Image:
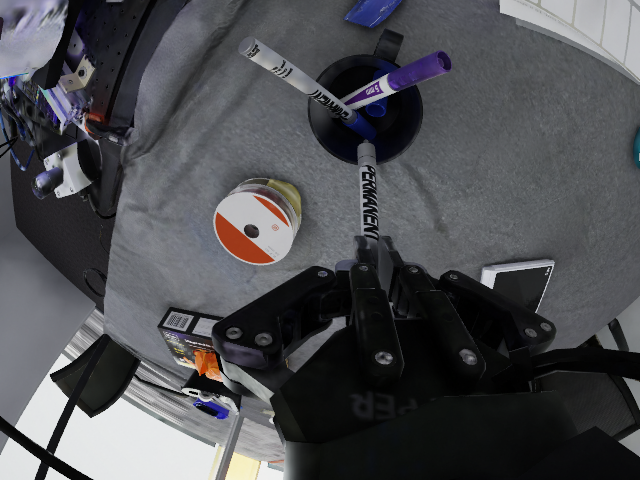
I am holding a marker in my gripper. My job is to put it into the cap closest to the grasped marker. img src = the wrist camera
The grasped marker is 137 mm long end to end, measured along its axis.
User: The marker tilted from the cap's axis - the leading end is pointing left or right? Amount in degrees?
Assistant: 12 deg left
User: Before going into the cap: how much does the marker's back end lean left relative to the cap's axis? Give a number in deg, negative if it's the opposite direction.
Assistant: -12
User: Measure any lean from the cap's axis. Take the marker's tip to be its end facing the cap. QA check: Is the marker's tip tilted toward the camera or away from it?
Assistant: The tip is tilted 4° away from the camera.
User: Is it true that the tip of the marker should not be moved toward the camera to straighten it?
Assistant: No
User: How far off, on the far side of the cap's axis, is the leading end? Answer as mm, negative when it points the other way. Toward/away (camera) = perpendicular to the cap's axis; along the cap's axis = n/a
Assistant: -4.6
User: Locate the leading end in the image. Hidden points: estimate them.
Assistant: (365, 139)
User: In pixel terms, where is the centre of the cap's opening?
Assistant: (375, 110)
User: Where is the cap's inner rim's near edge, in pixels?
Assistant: (376, 104)
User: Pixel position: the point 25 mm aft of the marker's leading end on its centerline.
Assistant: (367, 167)
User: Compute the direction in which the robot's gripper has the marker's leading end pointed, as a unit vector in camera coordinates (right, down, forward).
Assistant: [0.04, -0.94, 0.34]
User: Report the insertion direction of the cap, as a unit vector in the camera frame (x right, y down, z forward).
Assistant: [0.24, -0.94, 0.25]
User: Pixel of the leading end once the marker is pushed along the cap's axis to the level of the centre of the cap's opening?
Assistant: (372, 106)
